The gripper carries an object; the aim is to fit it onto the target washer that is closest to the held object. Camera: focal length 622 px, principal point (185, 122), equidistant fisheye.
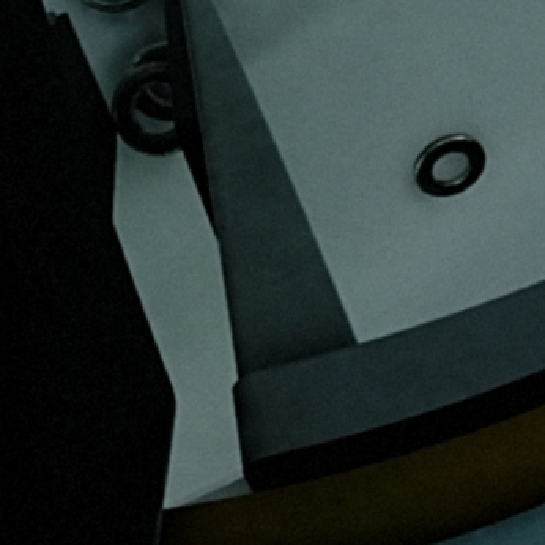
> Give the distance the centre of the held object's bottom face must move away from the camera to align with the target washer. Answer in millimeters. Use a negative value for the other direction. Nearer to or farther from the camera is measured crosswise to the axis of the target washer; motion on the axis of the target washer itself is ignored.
0
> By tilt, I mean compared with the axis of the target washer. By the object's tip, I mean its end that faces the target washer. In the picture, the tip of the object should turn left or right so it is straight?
left
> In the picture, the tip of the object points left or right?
right
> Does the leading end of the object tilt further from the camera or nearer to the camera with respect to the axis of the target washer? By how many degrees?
Further, 37 degrees
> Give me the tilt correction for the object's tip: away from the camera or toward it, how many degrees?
Toward the camera, 37°
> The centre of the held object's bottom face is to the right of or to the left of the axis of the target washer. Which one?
Left
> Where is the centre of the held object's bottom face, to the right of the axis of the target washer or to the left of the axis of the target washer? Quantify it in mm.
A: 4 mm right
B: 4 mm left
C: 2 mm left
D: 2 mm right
C
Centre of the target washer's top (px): (169, 85)
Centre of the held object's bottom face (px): (159, 108)
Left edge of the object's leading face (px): (113, 105)
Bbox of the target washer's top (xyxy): [124, 45, 213, 121]
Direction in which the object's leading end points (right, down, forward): [0.13, 0.06, 0.99]
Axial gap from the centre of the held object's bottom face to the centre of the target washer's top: 9 mm
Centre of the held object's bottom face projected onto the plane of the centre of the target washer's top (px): (161, 85)
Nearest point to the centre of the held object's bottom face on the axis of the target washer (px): (167, 108)
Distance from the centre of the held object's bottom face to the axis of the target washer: 2 mm
